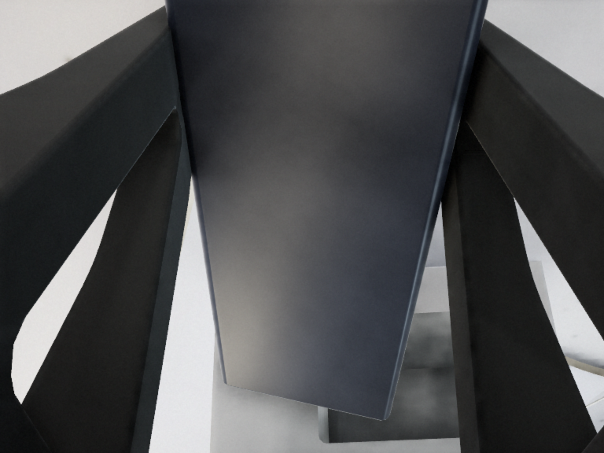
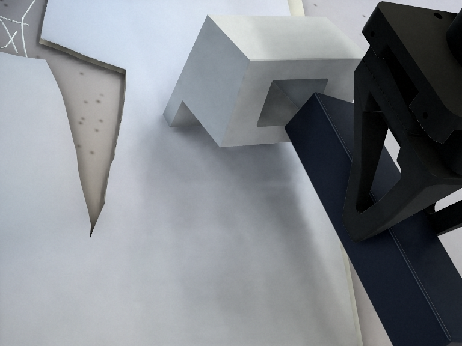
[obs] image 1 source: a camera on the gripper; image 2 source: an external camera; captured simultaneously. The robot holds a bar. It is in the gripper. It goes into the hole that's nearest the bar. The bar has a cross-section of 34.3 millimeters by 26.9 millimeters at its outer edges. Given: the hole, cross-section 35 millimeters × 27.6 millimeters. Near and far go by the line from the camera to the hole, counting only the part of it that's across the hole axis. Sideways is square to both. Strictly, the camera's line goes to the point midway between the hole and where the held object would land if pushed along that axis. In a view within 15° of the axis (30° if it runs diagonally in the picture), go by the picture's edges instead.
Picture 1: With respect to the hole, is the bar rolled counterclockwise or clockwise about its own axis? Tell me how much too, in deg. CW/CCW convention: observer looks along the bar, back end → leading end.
clockwise, 14°
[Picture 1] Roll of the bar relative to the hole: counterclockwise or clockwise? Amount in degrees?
clockwise, 14°
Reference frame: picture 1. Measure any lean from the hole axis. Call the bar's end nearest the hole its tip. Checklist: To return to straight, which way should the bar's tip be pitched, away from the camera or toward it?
The tip should be pitched 11° away from the camera.
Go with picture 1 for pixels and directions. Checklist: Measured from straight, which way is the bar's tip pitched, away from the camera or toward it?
The tip is pitched 11° toward the camera.
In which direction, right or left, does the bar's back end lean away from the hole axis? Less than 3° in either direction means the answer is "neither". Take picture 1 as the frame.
right
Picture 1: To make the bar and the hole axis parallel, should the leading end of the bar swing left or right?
right
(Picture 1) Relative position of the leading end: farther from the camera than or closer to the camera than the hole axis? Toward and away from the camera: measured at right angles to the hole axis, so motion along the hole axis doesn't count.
farther
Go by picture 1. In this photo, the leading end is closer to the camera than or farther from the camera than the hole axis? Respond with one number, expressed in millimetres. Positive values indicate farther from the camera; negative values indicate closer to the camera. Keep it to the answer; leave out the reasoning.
4.8
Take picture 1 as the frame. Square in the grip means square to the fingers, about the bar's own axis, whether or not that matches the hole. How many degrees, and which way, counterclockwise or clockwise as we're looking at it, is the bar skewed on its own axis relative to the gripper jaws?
11 degrees clockwise
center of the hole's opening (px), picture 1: (398, 374)
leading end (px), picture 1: (317, 348)
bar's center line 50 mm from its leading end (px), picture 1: (327, 185)
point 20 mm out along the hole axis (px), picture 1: (400, 341)
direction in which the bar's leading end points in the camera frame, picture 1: [-0.01, 0.65, 0.76]
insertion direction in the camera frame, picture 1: [0.09, 0.49, 0.87]
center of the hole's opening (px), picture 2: (292, 102)
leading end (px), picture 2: (322, 115)
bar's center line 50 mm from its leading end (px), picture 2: (362, 189)
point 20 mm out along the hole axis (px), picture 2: (313, 125)
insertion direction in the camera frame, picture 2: [-0.47, -0.60, 0.64]
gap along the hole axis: 6.2 mm
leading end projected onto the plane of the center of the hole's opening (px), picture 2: (315, 108)
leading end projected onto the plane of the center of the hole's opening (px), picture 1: (320, 358)
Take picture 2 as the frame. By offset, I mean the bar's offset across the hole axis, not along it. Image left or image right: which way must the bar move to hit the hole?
Image left
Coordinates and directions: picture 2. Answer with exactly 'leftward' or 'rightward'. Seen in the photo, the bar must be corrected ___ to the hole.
leftward
